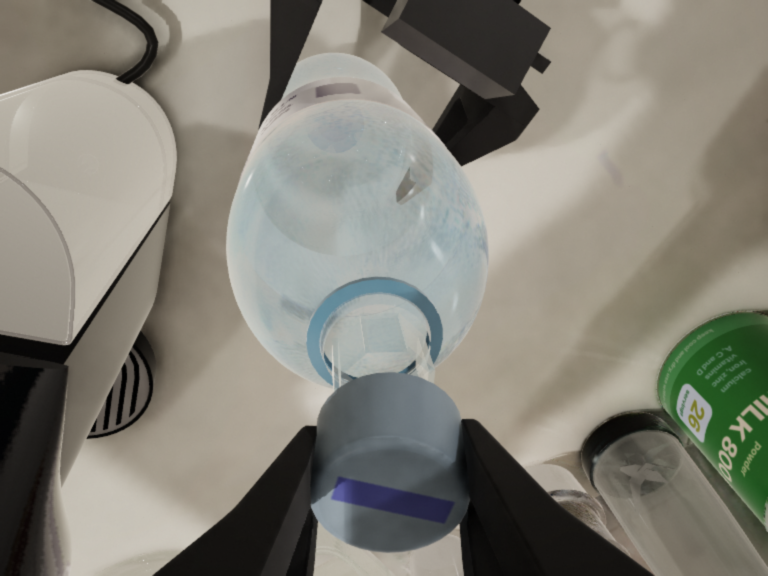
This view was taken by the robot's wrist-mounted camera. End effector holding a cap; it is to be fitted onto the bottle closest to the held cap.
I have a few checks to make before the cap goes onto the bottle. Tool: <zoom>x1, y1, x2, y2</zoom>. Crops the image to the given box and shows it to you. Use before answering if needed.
<zoom>270, 240, 550, 520</zoom>
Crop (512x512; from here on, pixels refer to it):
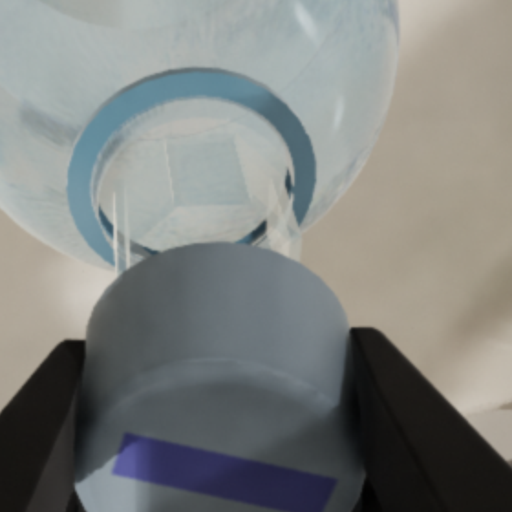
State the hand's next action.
Tilt the cap's back end 7 deg right, pivoting on its leading end. Move the cap 2.0 mm toward the camera. Then slide it straight on.
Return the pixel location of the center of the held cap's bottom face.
[218, 350]
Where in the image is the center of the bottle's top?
[209, 271]
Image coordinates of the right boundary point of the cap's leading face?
[351, 335]
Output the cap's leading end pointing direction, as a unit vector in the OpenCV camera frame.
[0.01, -0.47, 0.88]
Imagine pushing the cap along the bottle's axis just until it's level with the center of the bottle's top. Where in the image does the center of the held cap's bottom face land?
[206, 286]
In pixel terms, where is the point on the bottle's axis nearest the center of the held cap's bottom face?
[221, 334]
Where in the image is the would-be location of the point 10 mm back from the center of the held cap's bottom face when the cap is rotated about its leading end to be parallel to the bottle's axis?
[230, 418]
